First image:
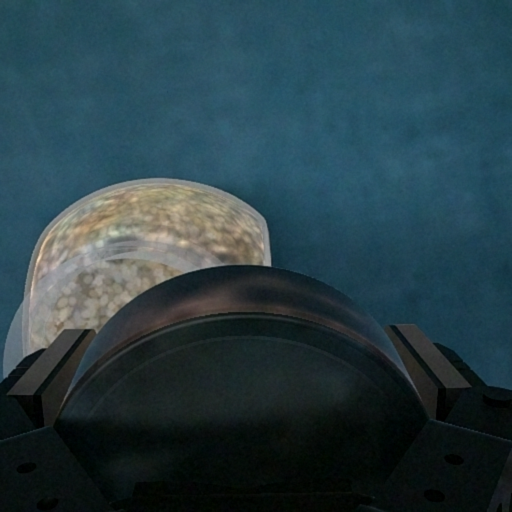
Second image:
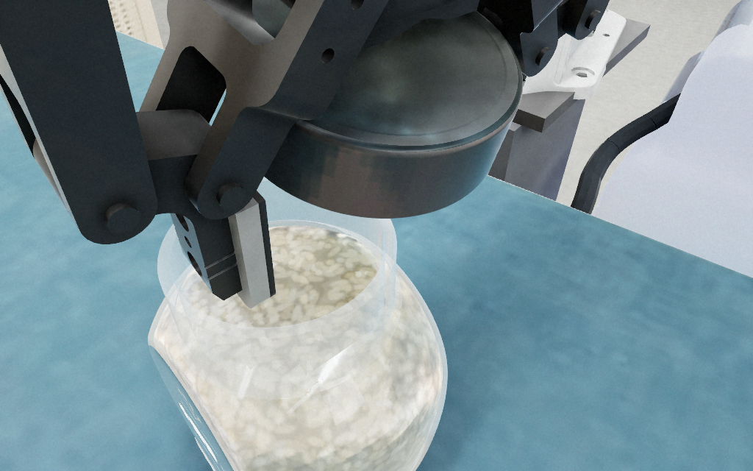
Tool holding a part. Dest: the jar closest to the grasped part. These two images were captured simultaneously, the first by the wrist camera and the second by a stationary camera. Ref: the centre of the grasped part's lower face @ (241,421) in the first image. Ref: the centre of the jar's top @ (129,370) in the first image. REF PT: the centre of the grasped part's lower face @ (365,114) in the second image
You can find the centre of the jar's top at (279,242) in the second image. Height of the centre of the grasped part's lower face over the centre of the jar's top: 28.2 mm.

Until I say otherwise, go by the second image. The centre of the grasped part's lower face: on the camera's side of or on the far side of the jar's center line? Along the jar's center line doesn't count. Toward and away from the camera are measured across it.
far side
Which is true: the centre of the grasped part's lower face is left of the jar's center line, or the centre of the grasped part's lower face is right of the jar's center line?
right
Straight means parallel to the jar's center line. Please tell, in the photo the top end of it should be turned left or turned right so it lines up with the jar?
left
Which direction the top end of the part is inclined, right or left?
It is inclined to the right.
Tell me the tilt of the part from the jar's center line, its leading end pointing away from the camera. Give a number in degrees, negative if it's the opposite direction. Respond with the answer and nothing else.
11
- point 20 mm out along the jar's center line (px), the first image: (111,397)
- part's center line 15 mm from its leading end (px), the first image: (243,472)
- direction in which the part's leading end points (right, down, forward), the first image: [-0.04, -0.33, 0.94]
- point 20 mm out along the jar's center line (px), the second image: (269,180)
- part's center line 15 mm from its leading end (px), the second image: (376,62)
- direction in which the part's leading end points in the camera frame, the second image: [-0.18, 0.60, 0.78]
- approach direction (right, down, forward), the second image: [-0.01, 0.73, 0.68]
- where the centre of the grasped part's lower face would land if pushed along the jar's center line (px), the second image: (366,204)
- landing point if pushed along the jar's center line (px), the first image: (242,379)
